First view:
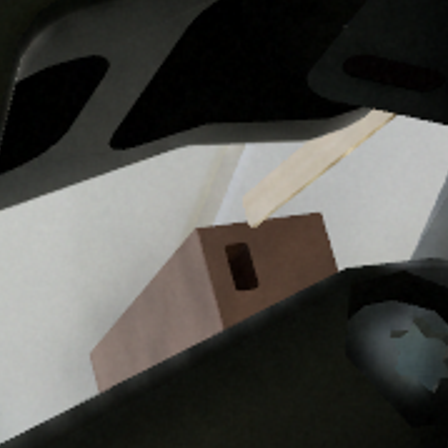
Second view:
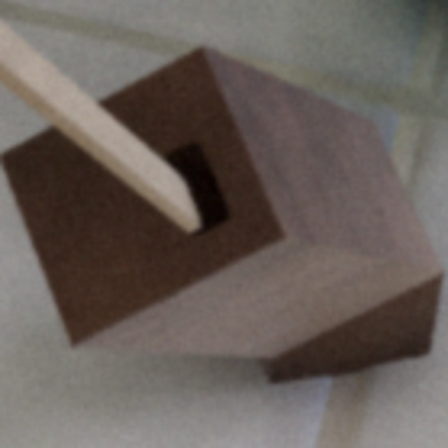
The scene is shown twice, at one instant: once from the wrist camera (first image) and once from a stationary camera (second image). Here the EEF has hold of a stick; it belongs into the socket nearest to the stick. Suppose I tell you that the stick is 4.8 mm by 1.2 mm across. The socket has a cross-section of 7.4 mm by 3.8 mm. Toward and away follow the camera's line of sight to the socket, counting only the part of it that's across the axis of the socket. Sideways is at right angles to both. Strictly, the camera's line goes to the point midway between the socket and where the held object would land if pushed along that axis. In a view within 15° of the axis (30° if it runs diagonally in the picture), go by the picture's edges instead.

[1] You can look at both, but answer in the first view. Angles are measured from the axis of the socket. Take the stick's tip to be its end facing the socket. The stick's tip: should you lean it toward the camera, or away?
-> toward

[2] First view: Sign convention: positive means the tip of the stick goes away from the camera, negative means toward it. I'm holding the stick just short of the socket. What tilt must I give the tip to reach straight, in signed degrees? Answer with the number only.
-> -10

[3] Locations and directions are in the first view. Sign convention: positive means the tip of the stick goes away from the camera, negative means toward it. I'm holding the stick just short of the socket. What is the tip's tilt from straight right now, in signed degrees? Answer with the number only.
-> 10

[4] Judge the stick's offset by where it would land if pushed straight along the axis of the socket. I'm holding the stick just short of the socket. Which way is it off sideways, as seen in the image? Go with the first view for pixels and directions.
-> Left.

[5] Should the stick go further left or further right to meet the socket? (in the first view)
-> right

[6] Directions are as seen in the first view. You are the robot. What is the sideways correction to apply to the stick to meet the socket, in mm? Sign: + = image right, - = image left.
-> +5 mm
